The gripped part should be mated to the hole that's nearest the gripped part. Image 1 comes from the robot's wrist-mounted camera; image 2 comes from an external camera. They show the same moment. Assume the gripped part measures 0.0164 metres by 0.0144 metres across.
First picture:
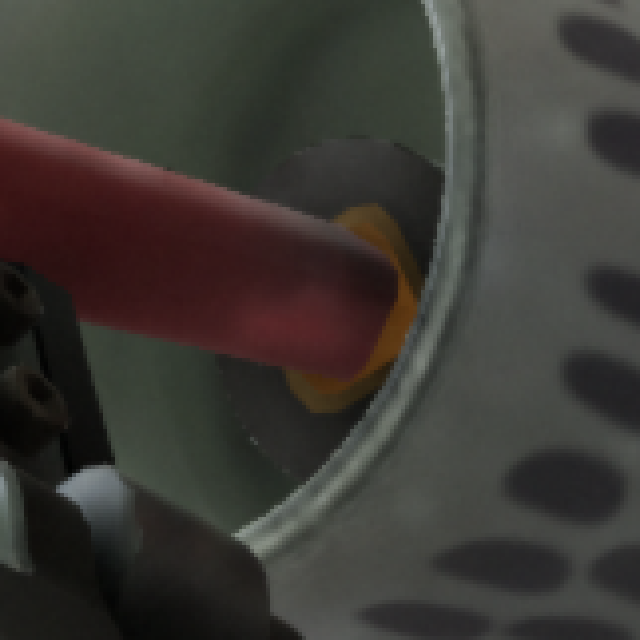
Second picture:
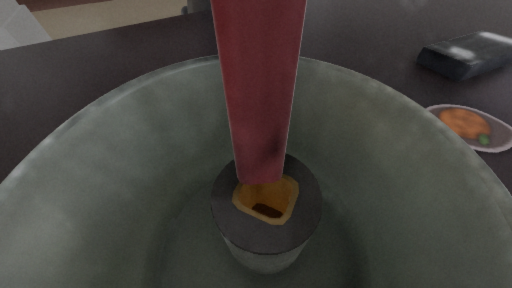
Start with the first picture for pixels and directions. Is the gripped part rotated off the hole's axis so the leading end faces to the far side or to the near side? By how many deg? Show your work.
Leading end at x=335, y=300
50 mm back along its center line: x=71, y=228
If it were straight, that would be at x=58, y=209
The difference has a component of 16.9 px to the near side
At about 6.78 px/mm, that's 16.9 / 6.78 = 2.5 mm
Its tail end leans asin(2.5 / 50) = 3° that way, so its leading end points to the far side
Final answer: 3° to the far side
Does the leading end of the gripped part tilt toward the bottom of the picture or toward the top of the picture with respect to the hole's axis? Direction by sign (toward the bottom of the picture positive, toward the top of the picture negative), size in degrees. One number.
-2
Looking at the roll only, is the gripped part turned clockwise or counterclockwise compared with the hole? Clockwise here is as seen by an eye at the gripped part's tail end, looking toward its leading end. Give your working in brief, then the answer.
Across its leading end, its midline runs from x=306, y=360 to x=364, y=240
Matched to the hole, that would run from x=285, y=332 to x=386, y=266
So it's rolled about 31° counterclockwise
Final answer: counterclockwise
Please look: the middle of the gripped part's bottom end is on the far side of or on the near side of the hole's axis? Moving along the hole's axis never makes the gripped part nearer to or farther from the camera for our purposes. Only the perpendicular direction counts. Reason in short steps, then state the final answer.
The first picture: leading end at x=335, y=300, hole at x=344, y=307
The second picture: leading end at x=258, y=167, hole at x=265, y=192
Let g be the gap along the axis, d the offset away from the first picture's camera, and s the offset downward in the first picture
s ≈ -0.5 mm
In the first picture it looks 1.2 mm out along the axis: 0.59 g + 0.81 d = 1.2
In the second picture it looks 8.9 mm out along the axis: 0.44 g - 0.81 d + 0.38 s = 8.9
Solving: g = 10.0 mm, d = -5.8 mm
Final answer: near side
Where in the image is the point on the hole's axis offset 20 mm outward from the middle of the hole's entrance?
x=246, y=275
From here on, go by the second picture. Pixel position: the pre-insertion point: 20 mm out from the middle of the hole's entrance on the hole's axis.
x=266, y=163
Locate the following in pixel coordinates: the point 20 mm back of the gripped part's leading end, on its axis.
x=258, y=126
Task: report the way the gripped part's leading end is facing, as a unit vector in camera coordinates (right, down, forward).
[0.02, 0.69, 0.72]
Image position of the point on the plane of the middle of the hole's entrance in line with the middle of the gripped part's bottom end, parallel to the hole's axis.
x=259, y=180
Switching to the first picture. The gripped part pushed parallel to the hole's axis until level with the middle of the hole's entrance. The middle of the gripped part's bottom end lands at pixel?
x=382, y=315
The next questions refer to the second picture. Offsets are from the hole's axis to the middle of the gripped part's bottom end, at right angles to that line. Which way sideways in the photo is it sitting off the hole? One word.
left
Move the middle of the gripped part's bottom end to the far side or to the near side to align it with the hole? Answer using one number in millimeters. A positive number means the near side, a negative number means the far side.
5.1
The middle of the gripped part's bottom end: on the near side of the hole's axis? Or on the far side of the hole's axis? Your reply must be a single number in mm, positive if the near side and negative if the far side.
-5.1
